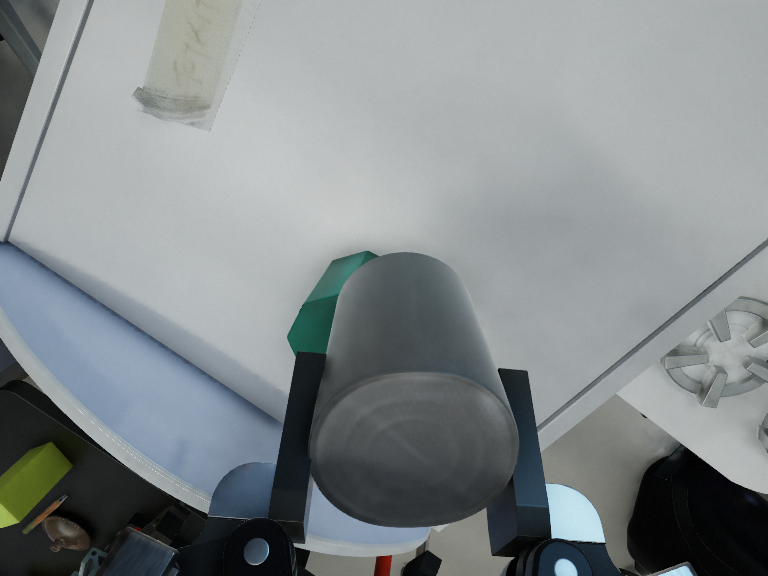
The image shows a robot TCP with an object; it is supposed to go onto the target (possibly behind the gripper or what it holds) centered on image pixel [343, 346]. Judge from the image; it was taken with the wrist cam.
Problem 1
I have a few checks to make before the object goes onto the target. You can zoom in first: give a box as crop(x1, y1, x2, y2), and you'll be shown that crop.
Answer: crop(250, 0, 650, 400)
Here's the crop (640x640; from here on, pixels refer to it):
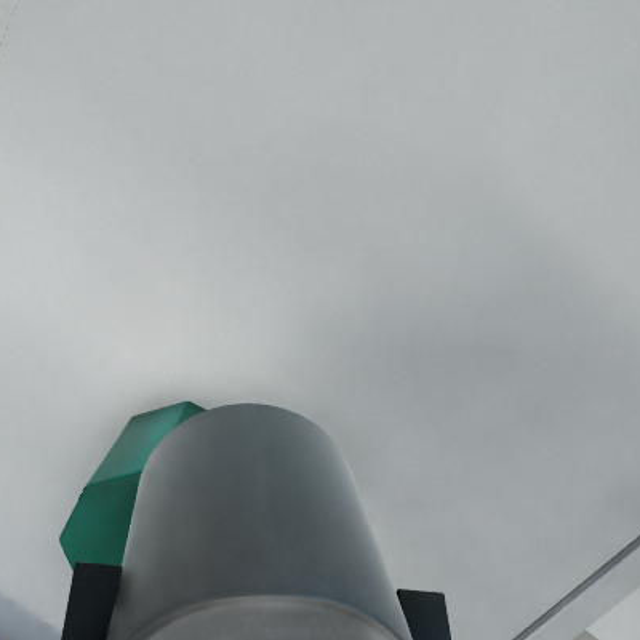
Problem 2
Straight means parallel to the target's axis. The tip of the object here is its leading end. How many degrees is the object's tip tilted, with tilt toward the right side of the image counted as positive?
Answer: -8°
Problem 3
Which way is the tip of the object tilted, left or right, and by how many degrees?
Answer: Left, 8 degrees
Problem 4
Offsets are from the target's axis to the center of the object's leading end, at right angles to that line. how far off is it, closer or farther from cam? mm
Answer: closer, 21.8 mm
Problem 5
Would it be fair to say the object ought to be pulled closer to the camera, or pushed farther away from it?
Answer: pushed
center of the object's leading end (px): (246, 502)
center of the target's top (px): (149, 553)
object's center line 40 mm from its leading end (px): (254, 627)
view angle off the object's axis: 29°
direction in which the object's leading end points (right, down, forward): [0.00, -0.43, 0.90]
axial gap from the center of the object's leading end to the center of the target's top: 4.1 mm
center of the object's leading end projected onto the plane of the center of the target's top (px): (248, 492)
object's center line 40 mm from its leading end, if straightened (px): (215, 623)
